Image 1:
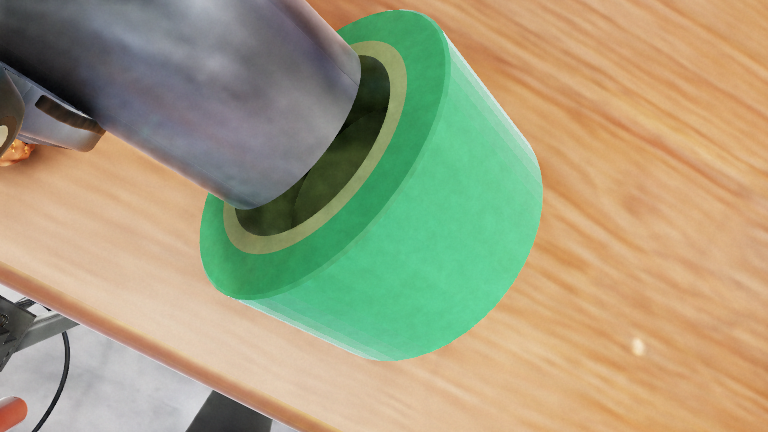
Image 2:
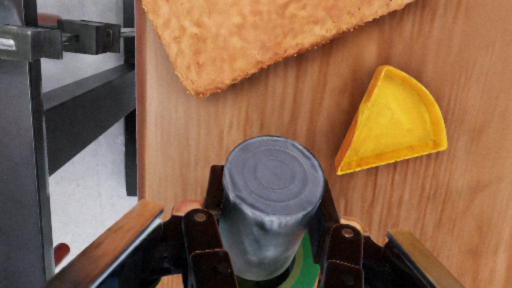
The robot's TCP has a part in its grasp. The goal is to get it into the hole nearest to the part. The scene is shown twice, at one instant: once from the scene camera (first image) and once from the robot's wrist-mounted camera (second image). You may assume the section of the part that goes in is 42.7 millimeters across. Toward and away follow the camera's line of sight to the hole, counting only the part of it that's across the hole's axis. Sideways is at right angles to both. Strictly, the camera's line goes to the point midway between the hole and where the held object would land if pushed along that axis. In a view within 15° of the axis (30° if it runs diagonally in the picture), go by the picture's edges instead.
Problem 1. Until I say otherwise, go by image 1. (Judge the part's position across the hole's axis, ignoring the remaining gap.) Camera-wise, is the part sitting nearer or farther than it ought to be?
farther

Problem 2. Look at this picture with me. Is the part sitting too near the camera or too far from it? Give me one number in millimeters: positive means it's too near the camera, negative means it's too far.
-2.7 mm

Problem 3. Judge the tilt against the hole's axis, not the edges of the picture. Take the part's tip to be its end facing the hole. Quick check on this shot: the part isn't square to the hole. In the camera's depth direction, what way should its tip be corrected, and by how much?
Away from the camera, 2°

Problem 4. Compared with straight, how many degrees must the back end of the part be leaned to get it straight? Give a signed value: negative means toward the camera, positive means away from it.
-2°
